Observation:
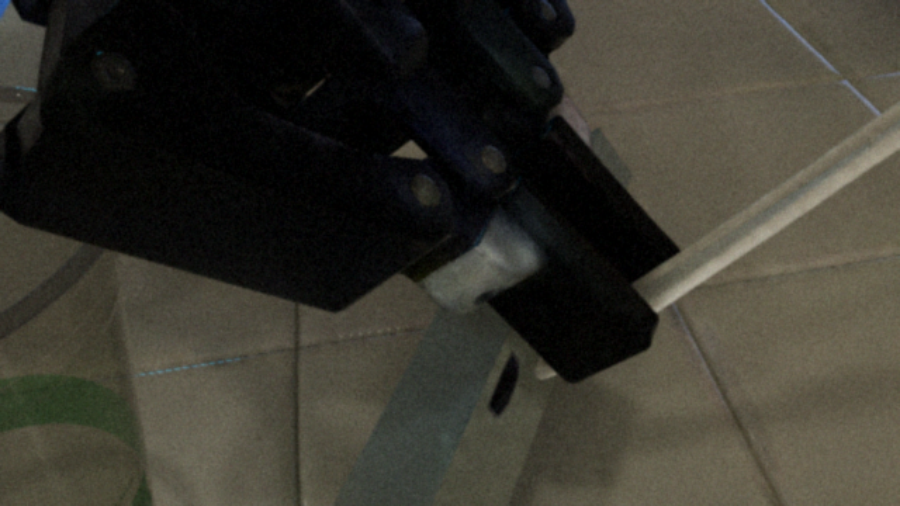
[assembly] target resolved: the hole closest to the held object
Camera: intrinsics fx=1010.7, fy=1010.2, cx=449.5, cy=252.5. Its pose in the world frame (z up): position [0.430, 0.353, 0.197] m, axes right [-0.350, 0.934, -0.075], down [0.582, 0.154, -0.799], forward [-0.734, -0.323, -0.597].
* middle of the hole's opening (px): [505, 386]
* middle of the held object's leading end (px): [536, 371]
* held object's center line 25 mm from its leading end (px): [617, 315]
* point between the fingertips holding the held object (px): [626, 319]
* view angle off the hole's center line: 53°
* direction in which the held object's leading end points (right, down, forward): [-0.55, 0.50, 0.67]
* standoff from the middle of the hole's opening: 2.7 mm
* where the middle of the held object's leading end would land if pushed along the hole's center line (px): [526, 374]
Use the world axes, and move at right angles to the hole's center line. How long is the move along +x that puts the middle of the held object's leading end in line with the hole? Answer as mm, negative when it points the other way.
7.2
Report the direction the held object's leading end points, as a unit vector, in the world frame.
[-0.01, -0.66, -0.76]
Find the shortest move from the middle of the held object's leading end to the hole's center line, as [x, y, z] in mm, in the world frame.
[7.2, -2.0, 2.9]
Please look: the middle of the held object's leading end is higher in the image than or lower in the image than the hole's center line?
higher
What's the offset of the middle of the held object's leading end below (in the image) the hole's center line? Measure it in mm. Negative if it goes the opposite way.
-0.9
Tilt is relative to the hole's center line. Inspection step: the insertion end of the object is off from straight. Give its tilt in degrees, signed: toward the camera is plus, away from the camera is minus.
-8°
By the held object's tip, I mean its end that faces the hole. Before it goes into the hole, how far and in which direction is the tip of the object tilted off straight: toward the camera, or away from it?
8° away from the camera
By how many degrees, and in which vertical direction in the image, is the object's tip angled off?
12° down
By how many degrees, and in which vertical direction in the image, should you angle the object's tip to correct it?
12° up
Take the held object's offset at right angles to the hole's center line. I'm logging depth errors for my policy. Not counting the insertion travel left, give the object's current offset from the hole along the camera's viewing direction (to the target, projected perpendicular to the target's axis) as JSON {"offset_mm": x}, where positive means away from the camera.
{"offset_mm": 8.0}
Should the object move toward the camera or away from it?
toward
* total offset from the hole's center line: 8.0 mm
